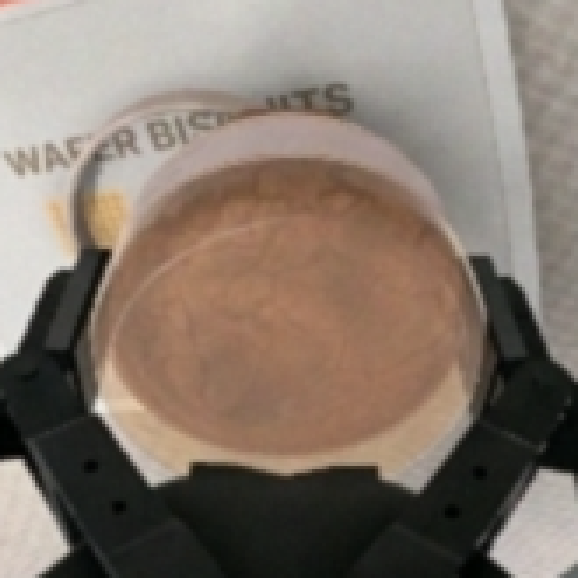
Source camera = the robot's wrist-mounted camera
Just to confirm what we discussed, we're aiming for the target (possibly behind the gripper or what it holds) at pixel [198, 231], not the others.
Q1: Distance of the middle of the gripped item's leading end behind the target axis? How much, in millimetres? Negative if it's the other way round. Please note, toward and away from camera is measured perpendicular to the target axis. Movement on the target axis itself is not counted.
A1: -10.1
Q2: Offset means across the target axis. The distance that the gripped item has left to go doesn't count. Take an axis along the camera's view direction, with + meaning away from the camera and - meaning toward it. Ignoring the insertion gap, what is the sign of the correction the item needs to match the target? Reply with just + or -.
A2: +
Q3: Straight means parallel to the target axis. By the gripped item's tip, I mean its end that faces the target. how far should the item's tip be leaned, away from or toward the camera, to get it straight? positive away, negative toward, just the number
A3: -7°
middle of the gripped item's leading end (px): (285, 235)
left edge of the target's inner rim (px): (70, 206)
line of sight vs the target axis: 36 deg
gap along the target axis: 8.9 mm
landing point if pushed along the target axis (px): (287, 217)
